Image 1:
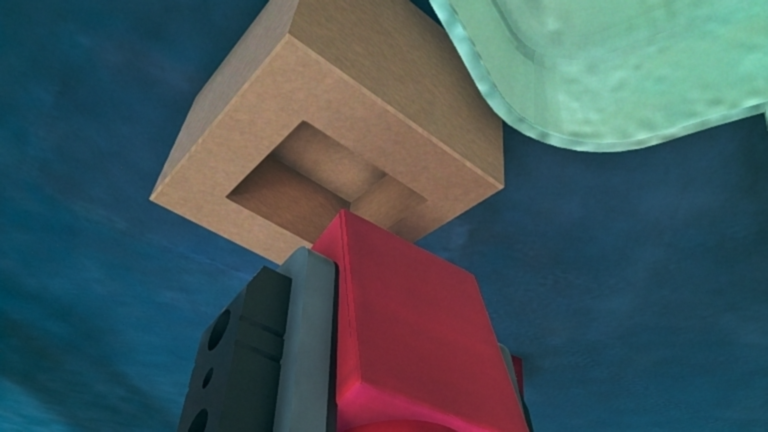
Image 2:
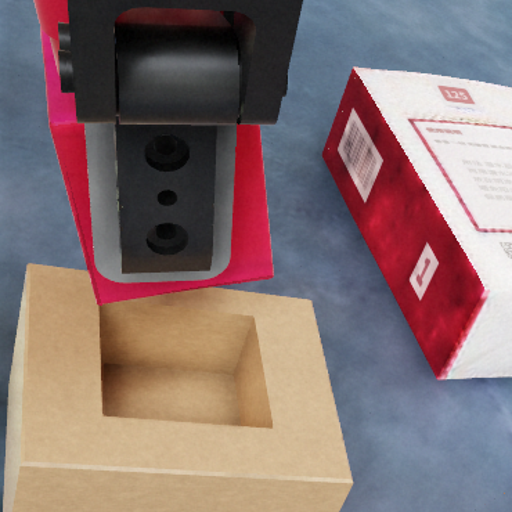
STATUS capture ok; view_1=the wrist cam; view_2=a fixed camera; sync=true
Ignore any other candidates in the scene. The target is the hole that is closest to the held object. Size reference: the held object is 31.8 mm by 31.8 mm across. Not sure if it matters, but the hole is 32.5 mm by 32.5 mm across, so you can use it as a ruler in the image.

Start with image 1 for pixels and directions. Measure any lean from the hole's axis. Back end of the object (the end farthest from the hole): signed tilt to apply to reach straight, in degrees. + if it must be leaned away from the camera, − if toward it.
17°

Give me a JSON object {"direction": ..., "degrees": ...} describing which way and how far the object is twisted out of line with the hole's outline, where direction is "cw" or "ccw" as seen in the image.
{"direction": "ccw", "degrees": 3}

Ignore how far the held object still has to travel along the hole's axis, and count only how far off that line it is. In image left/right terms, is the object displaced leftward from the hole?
No

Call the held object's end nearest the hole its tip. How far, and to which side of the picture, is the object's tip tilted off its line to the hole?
10° to the left

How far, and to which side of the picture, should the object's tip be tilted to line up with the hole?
10° to the right

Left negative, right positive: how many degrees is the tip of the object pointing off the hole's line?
-10°
